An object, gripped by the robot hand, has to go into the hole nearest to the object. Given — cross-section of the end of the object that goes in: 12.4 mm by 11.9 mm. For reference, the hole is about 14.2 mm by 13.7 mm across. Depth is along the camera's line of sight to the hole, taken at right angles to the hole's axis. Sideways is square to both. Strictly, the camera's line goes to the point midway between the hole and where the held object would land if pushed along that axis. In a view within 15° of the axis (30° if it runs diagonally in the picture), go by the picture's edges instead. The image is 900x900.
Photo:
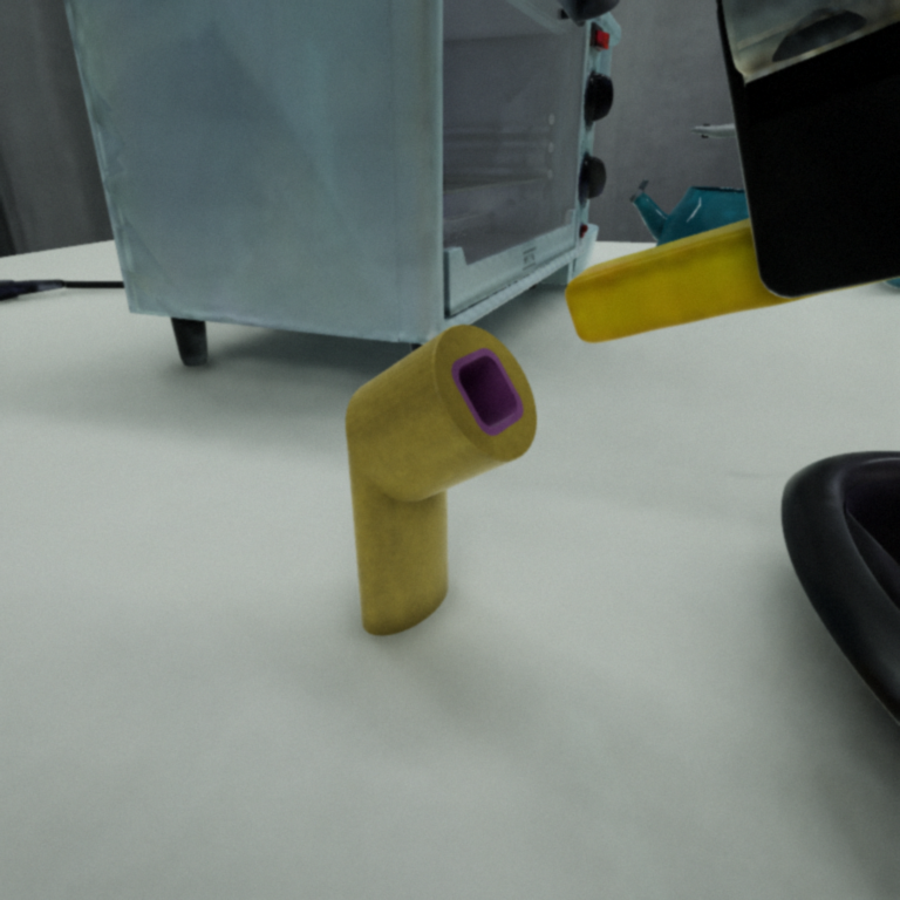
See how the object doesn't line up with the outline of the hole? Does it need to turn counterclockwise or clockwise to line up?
clockwise
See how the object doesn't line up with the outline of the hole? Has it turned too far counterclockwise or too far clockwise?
counterclockwise
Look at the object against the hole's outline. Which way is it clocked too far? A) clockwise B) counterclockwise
B
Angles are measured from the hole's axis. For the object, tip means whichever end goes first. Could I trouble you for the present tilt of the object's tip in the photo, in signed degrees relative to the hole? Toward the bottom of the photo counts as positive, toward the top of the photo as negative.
-14.8°
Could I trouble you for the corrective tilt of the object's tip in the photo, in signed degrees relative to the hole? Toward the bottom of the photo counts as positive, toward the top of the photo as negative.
+14.8°
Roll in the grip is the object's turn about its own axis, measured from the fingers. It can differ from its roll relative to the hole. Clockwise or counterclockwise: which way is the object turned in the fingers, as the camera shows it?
counterclockwise
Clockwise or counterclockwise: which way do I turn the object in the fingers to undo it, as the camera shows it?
clockwise
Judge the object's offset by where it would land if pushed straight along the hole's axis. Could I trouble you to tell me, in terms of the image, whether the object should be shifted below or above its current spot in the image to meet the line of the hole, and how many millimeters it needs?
Below, 5 mm
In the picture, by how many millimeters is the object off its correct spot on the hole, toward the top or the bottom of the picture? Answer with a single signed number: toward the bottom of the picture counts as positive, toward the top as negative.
-5 mm
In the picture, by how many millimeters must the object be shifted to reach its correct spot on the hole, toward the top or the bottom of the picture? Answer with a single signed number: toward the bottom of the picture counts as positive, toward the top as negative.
+5 mm
